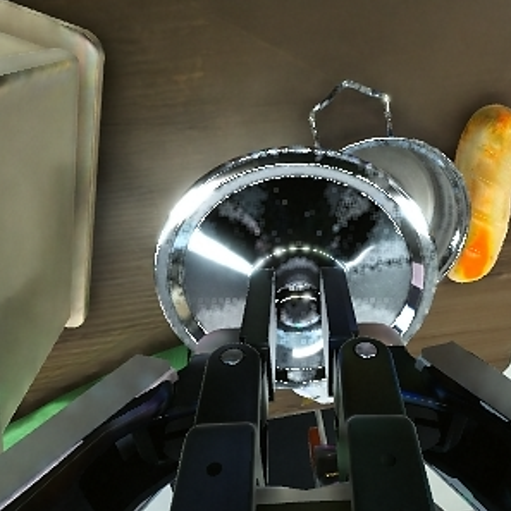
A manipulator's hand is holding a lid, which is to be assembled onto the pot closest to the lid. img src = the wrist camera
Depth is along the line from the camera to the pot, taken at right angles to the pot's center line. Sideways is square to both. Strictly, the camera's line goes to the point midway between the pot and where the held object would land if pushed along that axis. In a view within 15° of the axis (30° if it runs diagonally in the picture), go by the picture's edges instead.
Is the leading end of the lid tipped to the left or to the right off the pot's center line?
right
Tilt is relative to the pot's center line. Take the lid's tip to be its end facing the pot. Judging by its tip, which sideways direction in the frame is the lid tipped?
Right
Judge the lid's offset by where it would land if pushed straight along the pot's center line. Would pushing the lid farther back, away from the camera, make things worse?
No
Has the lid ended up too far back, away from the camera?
No
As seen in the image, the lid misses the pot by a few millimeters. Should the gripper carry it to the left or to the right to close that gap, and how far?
To the right, 38.6 mm
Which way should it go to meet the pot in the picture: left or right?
Right
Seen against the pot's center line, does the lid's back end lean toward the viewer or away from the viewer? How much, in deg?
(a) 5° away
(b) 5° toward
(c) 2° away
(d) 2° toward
d
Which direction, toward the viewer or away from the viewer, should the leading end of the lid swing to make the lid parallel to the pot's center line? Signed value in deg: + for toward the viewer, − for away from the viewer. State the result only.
2
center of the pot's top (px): (377, 238)
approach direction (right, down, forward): [-0.15, -0.57, 0.81]
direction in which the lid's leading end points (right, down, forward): [-0.06, -0.57, 0.82]
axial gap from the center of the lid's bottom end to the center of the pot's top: 60.6 mm
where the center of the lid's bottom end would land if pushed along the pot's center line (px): (284, 219)
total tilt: 5°
